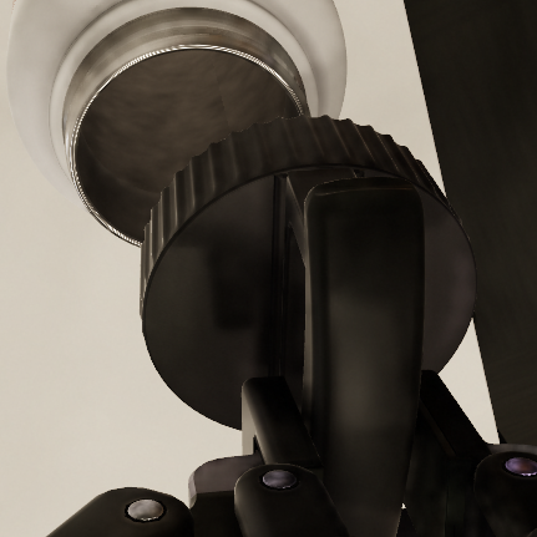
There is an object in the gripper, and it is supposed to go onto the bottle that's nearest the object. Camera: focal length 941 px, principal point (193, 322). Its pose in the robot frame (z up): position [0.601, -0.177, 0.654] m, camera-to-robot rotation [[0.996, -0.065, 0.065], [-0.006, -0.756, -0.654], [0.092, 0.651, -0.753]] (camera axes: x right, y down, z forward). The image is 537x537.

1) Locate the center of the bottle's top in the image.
(191, 158)
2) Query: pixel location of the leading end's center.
(293, 256)
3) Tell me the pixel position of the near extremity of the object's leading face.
(265, 118)
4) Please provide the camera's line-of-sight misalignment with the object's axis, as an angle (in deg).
35
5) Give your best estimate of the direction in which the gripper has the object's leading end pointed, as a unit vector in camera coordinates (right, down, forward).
[-0.07, -0.60, 0.79]
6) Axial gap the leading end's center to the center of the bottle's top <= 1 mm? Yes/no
no
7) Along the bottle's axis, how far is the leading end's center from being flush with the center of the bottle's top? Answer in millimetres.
27.6 mm
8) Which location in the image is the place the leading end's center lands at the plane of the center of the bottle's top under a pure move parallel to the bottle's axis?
(273, 188)
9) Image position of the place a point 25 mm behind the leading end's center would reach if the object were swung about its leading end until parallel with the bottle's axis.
(314, 330)
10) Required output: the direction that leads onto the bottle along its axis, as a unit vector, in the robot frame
[0.00, 0.00, -1.00]
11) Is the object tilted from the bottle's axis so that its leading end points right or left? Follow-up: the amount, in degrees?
0°
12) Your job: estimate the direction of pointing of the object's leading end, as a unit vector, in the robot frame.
[0.02, -0.06, -1.00]
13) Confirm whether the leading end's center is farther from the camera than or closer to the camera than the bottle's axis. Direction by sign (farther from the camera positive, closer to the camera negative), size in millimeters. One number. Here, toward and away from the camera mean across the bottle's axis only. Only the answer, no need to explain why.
13.7
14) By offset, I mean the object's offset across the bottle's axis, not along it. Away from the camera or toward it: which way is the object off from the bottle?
away
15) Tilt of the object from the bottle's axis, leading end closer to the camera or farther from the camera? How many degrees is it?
4° farther
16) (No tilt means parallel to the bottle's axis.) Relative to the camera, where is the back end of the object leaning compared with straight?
Toward the camera
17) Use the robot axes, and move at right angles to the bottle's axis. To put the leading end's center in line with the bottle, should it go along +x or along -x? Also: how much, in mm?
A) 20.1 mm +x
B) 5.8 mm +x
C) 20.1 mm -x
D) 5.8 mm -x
C
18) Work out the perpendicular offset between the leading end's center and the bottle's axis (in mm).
22.3
